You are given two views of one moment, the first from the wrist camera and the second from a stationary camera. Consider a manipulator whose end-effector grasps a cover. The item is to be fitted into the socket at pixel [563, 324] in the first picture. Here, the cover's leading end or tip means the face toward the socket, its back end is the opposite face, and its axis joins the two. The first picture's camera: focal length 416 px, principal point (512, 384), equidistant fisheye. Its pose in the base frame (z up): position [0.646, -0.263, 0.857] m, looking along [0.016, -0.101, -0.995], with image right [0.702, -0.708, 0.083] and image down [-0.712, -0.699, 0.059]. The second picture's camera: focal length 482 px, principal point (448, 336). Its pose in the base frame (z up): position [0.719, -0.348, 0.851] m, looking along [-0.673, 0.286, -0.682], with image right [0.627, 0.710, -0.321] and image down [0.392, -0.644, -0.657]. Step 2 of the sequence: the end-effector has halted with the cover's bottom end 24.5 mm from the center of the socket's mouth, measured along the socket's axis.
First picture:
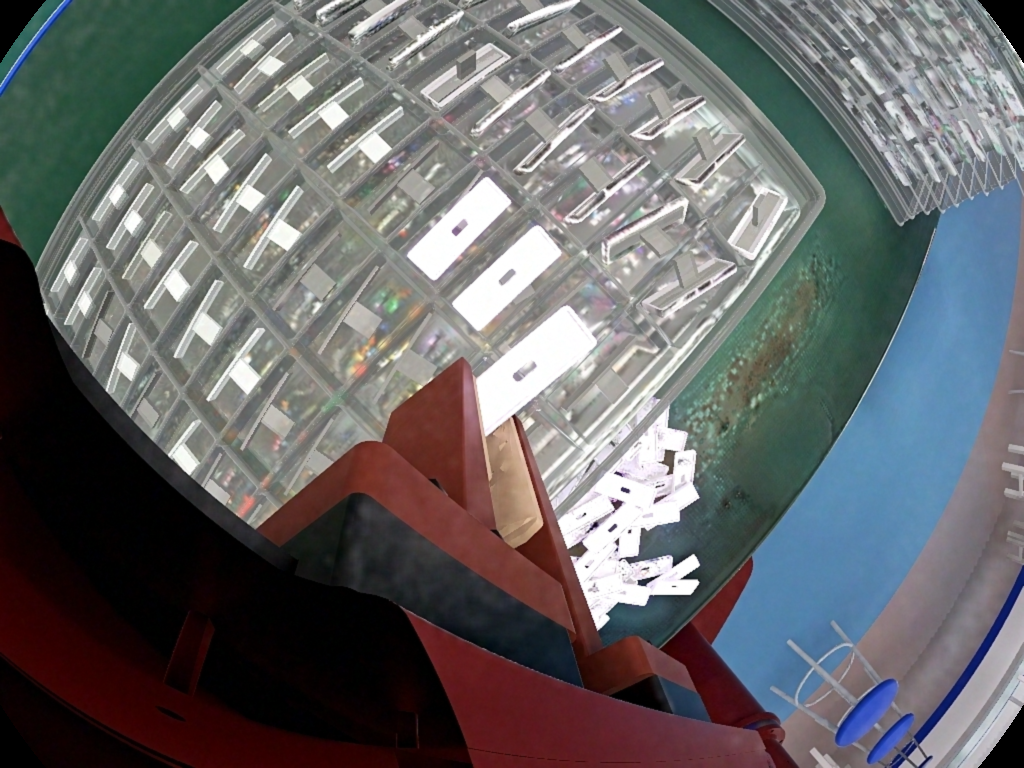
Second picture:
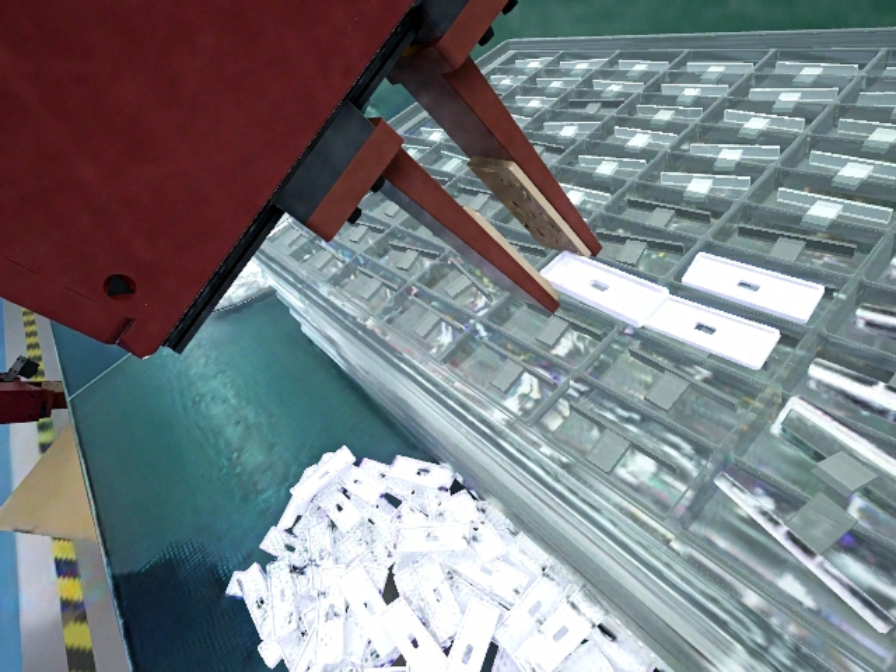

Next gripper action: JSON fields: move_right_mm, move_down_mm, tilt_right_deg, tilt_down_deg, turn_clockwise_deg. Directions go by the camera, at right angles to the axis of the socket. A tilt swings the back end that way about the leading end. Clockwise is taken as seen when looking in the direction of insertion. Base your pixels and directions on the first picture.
{"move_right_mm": 14.8, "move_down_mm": -13.3, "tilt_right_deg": 0, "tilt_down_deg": -6, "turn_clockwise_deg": -5}
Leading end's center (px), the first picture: (524, 370)
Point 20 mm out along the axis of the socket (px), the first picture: (579, 318)
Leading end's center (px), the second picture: (599, 289)
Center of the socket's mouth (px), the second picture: (666, 379)
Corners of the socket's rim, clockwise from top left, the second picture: (624, 326), (764, 387), (719, 446), (582, 371)
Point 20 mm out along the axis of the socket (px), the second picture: (665, 331)
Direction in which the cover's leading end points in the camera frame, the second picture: [0.42, 0.64, 0.65]
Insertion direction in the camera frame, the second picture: [0.32, 0.66, 0.68]
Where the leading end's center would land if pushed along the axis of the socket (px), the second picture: (608, 347)
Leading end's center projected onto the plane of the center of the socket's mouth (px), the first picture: (515, 368)
